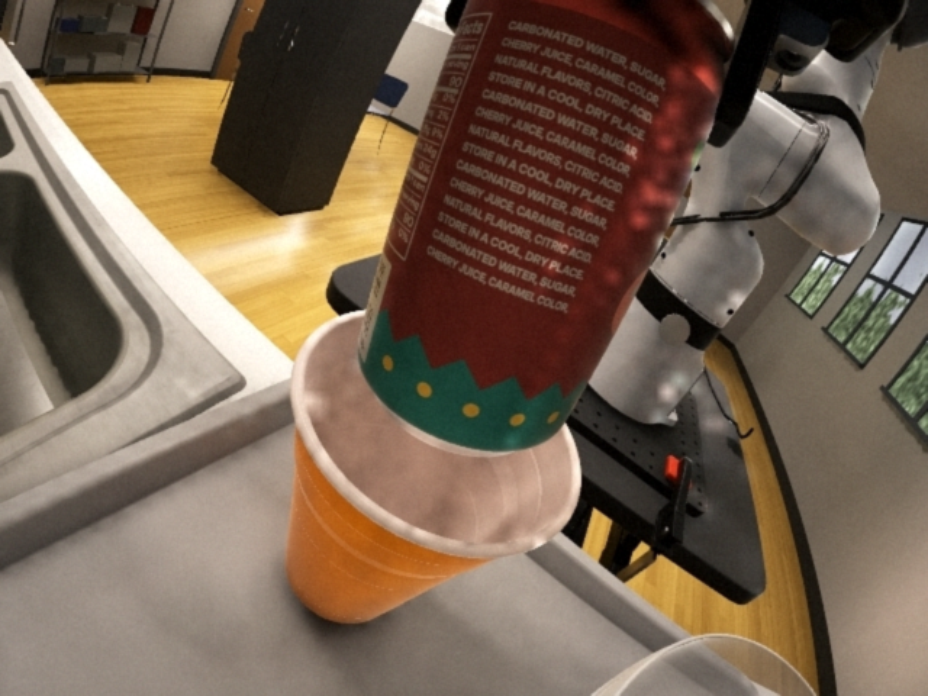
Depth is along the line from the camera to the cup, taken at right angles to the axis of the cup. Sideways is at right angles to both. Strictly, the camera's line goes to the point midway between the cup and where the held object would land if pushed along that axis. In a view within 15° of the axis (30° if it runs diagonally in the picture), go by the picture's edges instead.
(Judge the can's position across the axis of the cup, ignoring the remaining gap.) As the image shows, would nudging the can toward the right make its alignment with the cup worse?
No
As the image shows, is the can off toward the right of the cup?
No
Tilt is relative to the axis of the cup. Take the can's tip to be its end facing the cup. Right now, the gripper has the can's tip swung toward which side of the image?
Right
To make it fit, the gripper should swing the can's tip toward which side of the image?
Left
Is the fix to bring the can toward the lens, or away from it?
Away from the lens, 4.4 mm.
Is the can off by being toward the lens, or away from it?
Toward the lens, 4.4 mm.
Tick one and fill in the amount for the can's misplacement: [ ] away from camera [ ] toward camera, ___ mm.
Toward camera, 4.4 mm
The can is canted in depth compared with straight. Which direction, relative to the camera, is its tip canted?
Toward the camera
